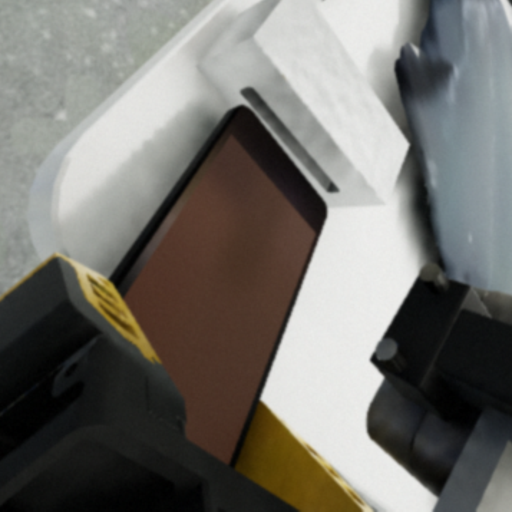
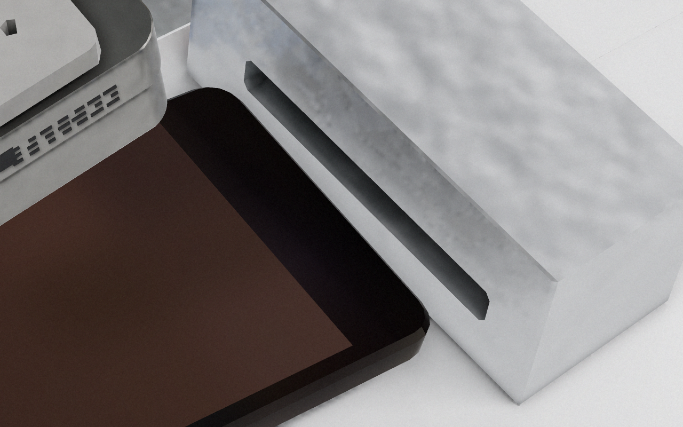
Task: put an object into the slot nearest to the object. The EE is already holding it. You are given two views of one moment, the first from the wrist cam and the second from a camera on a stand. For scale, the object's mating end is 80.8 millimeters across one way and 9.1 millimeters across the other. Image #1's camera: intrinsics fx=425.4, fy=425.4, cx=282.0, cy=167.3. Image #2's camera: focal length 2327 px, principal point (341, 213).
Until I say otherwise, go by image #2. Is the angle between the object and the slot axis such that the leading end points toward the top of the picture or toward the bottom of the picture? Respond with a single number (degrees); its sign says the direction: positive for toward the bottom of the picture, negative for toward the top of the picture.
7
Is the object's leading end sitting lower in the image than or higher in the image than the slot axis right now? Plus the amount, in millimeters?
0 mm
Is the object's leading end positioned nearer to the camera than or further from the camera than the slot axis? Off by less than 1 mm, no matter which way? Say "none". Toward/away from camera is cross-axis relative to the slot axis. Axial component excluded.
none
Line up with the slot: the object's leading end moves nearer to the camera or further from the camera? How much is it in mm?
0 mm
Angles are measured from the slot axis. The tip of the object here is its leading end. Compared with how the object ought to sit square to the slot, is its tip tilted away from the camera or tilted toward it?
Away from the camera
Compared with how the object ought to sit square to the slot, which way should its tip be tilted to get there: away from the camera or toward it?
Toward it
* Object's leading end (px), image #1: (285, 158)
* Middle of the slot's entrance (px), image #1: (293, 144)
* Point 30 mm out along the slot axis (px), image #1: (268, 188)
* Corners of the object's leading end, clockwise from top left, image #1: (236, 108), (249, 102), (329, 203), (316, 206)
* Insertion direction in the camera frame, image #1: [0.42, -0.75, 0.51]
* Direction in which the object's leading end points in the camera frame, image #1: [0.35, -0.69, 0.64]
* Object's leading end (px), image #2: (326, 208)
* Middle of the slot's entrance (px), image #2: (362, 187)
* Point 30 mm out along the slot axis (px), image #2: (257, 252)
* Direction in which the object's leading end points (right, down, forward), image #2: [0.76, -0.34, 0.55]
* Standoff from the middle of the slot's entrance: 10 mm
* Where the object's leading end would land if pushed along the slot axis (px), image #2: (362, 186)
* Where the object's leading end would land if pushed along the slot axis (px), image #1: (293, 144)
